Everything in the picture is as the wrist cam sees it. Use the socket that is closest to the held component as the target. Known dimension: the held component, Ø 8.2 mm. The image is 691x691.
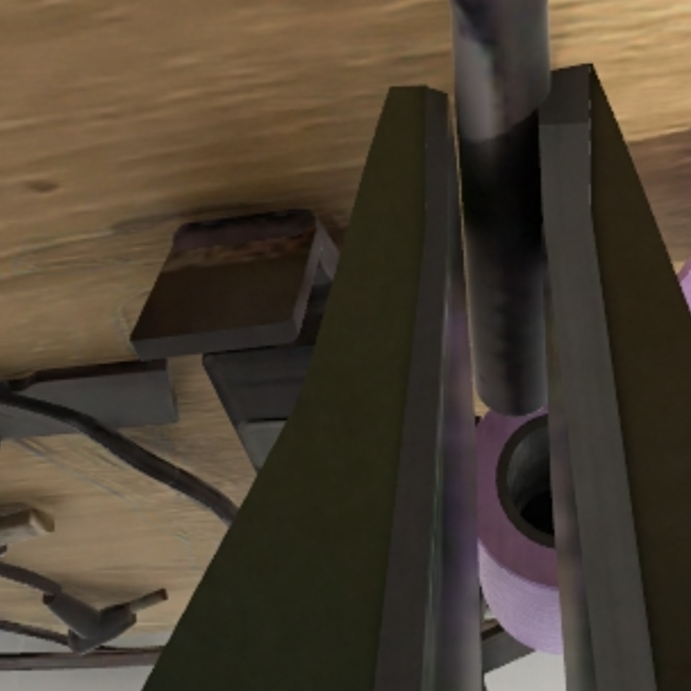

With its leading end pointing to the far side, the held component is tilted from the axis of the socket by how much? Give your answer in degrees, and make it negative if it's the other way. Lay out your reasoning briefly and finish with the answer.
If it were straight, the held component would be seen about 20° from end-on
It's seen about 33° from end-on
Its tail end leans 33 - 20 = 13° to the far side, so its leading end points to the near side
Final answer: -13
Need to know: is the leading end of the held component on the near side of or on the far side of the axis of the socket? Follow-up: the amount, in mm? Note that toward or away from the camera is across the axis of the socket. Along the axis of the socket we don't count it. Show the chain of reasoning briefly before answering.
Leading end at [515, 385], socket at [562, 478]
Gap along the axis ≈ 14.6 mm
Pushed straight in, it lands at [518, 432]
Its miss has a component of 45.9 px to the far side
Scale that way ≈ 9.23 px/mm
Offset = 45.9 / 9.23 = 5.0 mm
Final answer: far side, 5.0 mm
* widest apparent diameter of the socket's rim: 114 px
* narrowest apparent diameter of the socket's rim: 109 px
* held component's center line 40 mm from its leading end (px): [504, 96]
